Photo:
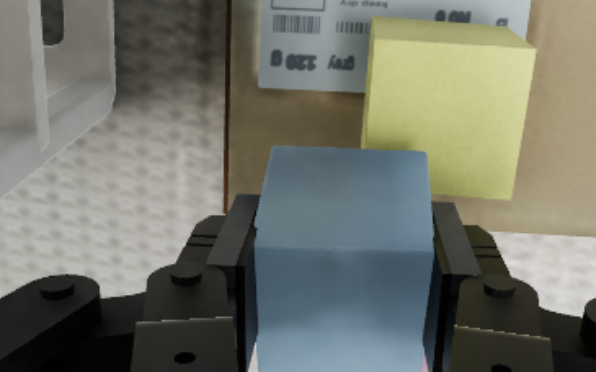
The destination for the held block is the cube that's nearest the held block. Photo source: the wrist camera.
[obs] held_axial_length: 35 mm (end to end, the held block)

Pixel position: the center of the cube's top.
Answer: (445, 122)
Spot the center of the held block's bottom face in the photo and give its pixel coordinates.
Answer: (347, 211)
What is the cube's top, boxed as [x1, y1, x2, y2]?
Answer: [360, 36, 537, 201]
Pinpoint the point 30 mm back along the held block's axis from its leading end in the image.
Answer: (341, 299)
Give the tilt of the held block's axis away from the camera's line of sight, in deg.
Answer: 36°
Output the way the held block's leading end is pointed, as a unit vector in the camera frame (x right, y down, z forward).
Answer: [0.05, -0.60, 0.80]
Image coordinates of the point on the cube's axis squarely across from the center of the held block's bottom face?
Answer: (447, 129)
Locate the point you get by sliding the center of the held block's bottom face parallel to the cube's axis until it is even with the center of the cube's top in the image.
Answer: (348, 202)
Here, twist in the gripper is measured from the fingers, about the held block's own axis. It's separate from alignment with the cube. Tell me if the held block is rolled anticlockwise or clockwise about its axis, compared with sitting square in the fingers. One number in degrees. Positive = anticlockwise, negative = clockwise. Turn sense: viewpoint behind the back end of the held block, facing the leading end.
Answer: 1
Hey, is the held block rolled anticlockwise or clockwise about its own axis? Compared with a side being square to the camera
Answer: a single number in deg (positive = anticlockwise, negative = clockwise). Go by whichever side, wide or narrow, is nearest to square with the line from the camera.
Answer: 2
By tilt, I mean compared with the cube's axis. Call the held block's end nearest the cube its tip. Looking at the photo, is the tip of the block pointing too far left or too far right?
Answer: It's pointing too far right.
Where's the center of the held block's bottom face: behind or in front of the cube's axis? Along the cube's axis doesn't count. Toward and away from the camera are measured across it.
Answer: behind
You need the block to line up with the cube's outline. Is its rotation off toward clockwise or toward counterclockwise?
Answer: It's off toward counterclockwise.
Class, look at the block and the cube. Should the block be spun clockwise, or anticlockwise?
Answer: clockwise
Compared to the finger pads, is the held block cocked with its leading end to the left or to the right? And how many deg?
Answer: right, 2°
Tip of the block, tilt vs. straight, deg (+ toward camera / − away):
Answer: 13°
